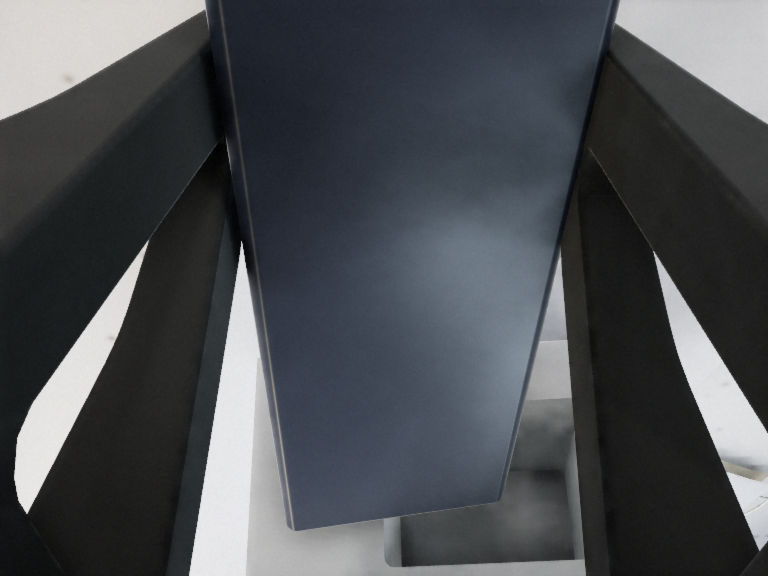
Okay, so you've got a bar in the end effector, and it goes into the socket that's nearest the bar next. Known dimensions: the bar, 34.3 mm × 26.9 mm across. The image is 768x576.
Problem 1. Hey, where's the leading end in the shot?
[383, 446]
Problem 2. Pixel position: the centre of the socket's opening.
[486, 479]
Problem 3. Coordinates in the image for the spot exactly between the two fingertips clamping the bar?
[408, 62]
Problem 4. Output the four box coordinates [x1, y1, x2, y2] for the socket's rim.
[381, 397, 603, 567]
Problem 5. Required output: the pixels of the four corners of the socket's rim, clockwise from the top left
[381, 408], [581, 397], [603, 558], [384, 567]
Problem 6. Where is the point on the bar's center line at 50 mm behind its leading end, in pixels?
[388, 238]
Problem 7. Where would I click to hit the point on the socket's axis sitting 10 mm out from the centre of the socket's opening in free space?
[486, 459]
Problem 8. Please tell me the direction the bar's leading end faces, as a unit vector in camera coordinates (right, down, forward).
[-0.01, 0.65, 0.76]
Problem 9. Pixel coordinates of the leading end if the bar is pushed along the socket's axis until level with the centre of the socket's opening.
[387, 458]
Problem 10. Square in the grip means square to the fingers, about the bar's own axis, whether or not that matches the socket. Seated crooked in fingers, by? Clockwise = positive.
-11°
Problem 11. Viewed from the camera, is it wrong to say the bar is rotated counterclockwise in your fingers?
No
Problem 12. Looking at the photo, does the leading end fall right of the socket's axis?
No
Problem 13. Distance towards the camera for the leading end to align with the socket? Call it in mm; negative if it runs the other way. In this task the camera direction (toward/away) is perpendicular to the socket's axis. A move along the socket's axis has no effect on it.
6
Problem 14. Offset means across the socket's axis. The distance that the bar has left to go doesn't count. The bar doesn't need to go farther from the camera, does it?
No, it doesn't.
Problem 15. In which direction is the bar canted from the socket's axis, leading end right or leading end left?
Left
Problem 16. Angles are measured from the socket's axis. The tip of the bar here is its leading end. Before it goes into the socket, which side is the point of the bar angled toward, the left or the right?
It's angled toward the left.
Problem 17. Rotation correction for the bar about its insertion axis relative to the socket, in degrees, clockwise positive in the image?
+9
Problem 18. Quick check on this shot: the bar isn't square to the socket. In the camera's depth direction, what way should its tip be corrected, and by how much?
Away from the camera, 10°
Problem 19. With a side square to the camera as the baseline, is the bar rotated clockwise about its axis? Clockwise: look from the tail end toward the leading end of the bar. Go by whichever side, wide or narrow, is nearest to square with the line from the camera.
No
